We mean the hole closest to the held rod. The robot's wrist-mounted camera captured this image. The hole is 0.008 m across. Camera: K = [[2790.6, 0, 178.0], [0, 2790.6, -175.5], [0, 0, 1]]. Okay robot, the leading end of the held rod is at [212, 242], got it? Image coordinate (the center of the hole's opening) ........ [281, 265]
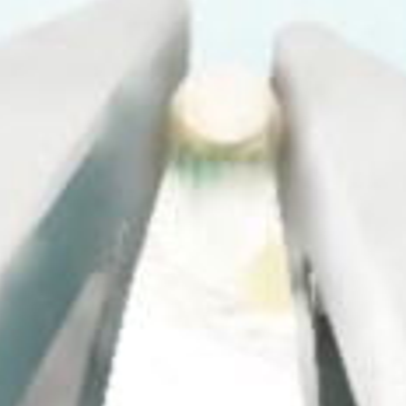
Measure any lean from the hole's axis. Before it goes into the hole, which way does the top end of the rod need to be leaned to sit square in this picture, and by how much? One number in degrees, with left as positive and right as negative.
10°
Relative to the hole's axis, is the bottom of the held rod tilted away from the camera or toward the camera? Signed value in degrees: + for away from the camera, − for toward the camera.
7
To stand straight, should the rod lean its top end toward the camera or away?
away
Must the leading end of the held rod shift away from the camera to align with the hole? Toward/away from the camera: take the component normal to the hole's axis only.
No
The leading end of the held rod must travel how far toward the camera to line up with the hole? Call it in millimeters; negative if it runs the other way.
1.9
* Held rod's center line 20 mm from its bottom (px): [223, 130]
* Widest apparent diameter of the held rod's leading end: 95 px
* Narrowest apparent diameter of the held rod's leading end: 87 px
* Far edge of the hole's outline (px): [266, 221]
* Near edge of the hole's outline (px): [297, 311]
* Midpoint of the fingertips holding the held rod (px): [229, 59]
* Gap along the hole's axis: 3.6 mm
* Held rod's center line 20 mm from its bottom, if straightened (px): [166, 114]
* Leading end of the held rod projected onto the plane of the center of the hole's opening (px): [219, 263]
